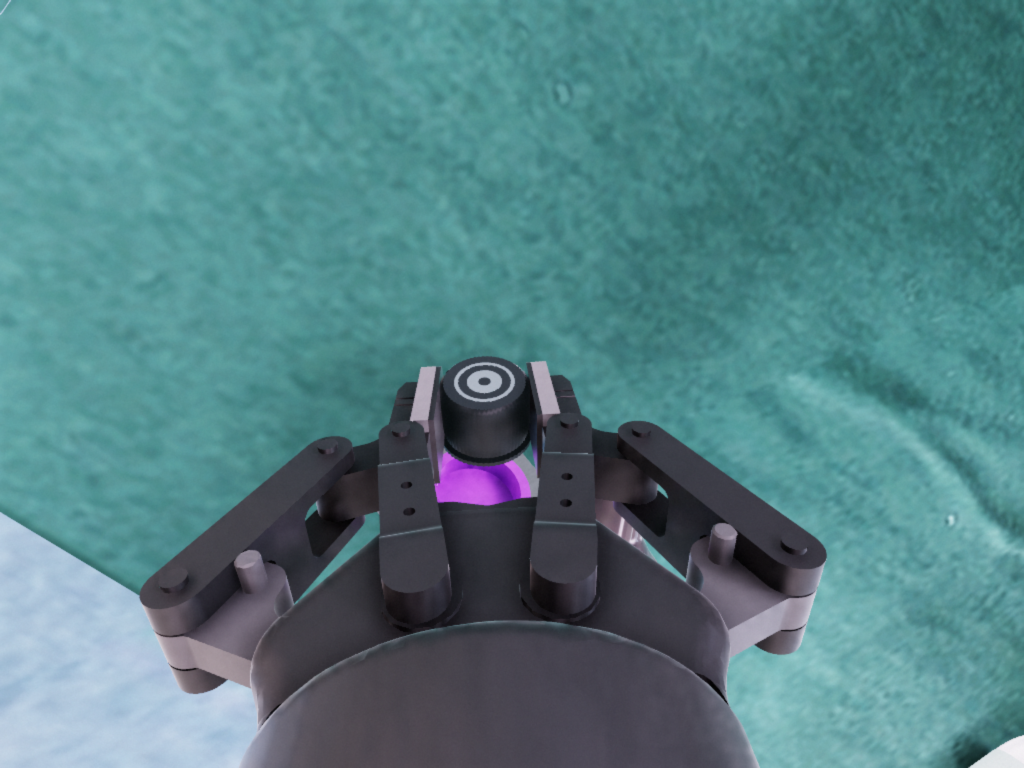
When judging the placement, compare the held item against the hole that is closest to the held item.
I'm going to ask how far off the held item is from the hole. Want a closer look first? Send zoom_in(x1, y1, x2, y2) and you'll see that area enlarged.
zoom_in(370, 300, 610, 540)
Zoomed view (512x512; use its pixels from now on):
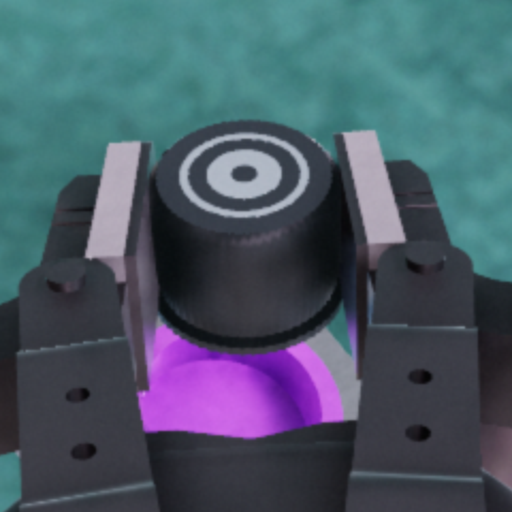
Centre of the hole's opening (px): [233, 403]
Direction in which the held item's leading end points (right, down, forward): [0.00, 0.76, 0.65]
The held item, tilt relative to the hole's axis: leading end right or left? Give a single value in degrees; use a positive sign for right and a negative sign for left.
+14.2
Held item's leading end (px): [248, 280]
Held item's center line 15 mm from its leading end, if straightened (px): [268, 218]
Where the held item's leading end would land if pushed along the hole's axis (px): [208, 403]
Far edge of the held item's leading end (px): [272, 214]
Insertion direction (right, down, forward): [-0.23, 0.67, 0.70]
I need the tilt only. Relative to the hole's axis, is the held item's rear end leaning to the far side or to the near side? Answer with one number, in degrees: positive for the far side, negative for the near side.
+2.8
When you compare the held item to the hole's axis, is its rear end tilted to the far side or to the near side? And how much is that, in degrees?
2.8 degrees to the far side
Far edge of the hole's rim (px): [255, 333]
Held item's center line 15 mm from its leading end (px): [245, 209]
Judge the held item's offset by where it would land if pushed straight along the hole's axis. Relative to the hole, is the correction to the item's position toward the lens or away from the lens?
Away from the lens
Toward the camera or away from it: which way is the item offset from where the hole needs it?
Toward
